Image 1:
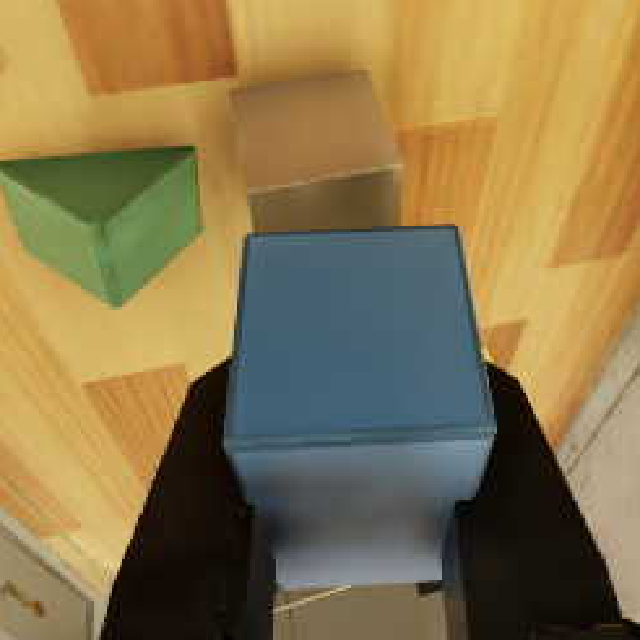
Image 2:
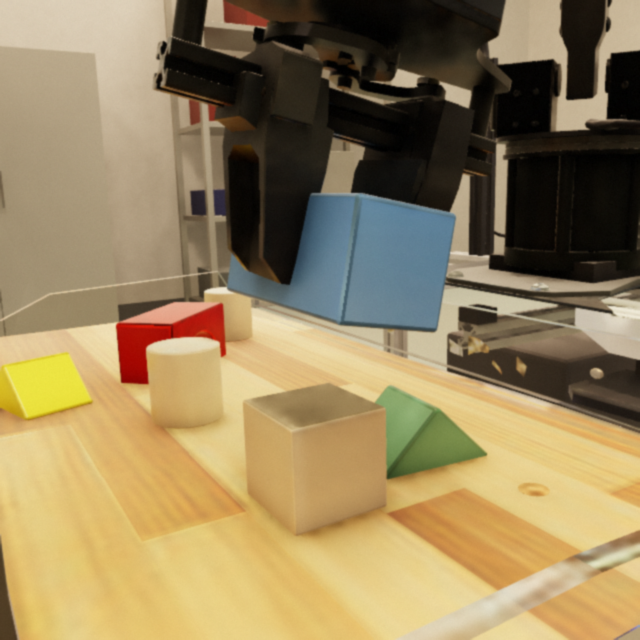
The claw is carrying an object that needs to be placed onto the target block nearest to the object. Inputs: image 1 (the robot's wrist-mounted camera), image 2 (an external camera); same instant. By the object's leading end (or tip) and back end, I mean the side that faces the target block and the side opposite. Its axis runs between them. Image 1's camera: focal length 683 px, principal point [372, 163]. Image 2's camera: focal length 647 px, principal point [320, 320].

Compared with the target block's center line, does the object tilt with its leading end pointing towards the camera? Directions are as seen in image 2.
Yes
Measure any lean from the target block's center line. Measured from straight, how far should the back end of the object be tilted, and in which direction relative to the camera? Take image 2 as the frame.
5°, toward the camera
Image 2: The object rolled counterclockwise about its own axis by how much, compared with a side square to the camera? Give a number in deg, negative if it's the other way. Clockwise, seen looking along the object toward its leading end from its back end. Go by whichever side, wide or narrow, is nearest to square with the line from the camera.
+33
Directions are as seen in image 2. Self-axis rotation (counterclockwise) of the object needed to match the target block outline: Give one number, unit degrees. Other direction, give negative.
-1
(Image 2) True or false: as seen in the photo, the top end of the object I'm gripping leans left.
False
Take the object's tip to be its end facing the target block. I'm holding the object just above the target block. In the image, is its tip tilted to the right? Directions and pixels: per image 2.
No
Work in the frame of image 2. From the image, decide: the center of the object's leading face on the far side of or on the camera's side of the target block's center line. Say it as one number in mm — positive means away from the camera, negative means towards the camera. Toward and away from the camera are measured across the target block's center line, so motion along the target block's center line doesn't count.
-3.1
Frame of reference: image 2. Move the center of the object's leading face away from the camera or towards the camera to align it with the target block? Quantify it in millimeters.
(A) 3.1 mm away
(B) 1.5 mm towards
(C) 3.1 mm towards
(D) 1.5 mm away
A
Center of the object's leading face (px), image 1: [355, 340]
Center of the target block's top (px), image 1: [330, 229]
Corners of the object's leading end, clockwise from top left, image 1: [242, 229], [460, 220], [431, 415], [284, 422]
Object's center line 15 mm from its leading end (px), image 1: [359, 431]
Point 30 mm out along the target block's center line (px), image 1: [367, 369]
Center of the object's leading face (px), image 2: [320, 310]
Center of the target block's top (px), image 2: [312, 403]
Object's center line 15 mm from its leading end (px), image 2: [329, 253]
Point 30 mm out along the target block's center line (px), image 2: [308, 296]
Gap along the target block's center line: 26.7 mm
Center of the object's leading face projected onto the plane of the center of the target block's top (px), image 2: [323, 406]
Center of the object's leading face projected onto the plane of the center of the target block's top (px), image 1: [323, 217]
